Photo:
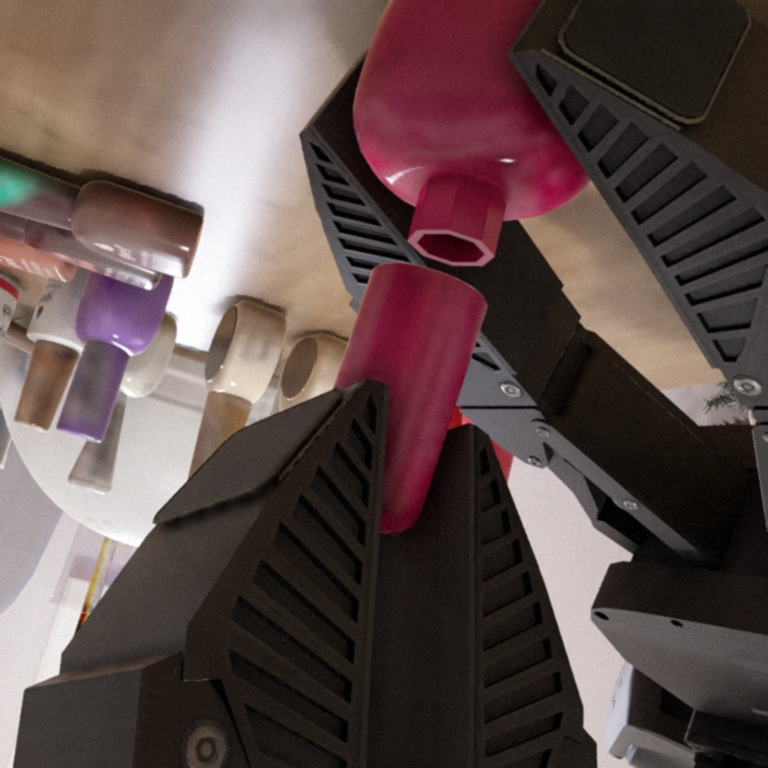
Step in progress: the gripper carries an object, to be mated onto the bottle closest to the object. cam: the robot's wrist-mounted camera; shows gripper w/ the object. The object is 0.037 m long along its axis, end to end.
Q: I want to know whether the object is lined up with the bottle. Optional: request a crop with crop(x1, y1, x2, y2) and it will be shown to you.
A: crop(310, 210, 600, 500)
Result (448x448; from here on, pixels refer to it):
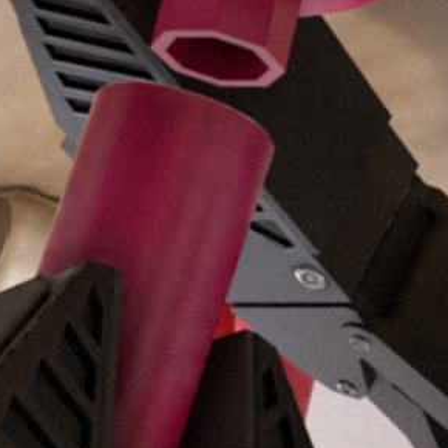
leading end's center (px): [186, 117]
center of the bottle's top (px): [217, 60]
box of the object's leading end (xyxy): [98, 77, 277, 153]
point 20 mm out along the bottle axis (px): [170, 249]
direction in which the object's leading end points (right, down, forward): [0.31, -0.94, 0.16]
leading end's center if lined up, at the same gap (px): [200, 129]
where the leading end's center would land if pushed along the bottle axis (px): [204, 46]
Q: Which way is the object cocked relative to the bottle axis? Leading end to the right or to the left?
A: right
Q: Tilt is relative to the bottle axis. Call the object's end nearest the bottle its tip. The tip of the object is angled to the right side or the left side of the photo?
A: It is angled to the right side.
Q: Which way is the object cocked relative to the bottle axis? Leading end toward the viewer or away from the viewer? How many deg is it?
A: 4° toward
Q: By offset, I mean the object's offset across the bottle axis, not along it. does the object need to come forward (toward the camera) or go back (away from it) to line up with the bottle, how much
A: back, 2.5 mm
